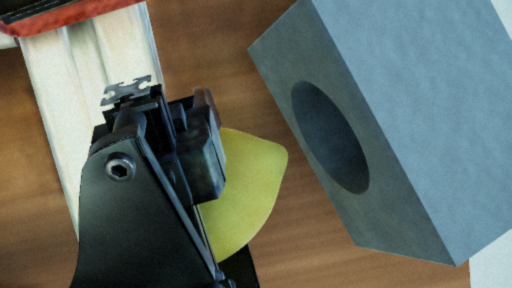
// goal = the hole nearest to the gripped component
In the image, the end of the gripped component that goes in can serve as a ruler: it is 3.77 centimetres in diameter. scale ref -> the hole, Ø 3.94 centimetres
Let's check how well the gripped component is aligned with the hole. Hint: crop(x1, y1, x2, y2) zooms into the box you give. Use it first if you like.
crop(220, 10, 440, 230)
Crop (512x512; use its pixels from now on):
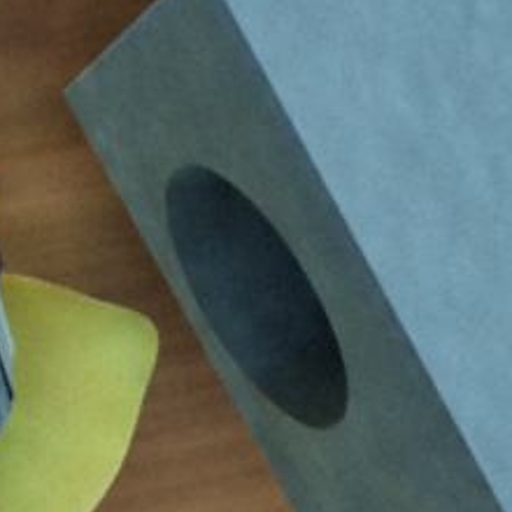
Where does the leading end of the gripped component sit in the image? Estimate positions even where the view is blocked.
(155, 328)
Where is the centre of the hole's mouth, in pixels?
(251, 299)
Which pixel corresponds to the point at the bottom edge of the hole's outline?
(329, 430)
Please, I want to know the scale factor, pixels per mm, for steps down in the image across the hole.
7.7
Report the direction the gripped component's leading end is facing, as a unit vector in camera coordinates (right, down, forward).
[0.89, -0.45, 0.06]
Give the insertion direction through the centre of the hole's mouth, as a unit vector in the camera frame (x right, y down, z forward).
[0.84, -0.48, 0.25]
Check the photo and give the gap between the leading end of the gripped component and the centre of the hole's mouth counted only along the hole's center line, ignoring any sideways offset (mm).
12.4 mm
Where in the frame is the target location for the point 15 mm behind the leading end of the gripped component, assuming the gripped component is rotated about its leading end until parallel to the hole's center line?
(58, 385)
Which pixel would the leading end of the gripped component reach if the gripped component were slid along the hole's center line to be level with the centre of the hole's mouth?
(233, 282)
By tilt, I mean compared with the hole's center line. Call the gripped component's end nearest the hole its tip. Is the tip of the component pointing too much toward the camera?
Yes
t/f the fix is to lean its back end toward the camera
true
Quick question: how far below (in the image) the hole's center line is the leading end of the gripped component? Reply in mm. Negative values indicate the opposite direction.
-3.2
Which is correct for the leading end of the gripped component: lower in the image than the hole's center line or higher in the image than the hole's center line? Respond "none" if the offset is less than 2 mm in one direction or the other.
higher
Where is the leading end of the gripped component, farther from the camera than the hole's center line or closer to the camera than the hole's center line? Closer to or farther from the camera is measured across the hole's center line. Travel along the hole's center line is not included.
farther
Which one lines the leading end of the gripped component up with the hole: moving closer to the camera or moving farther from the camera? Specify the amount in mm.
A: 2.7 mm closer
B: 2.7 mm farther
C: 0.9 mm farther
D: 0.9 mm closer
A
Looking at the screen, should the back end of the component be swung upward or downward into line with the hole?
downward
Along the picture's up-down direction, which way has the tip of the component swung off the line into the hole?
Downward
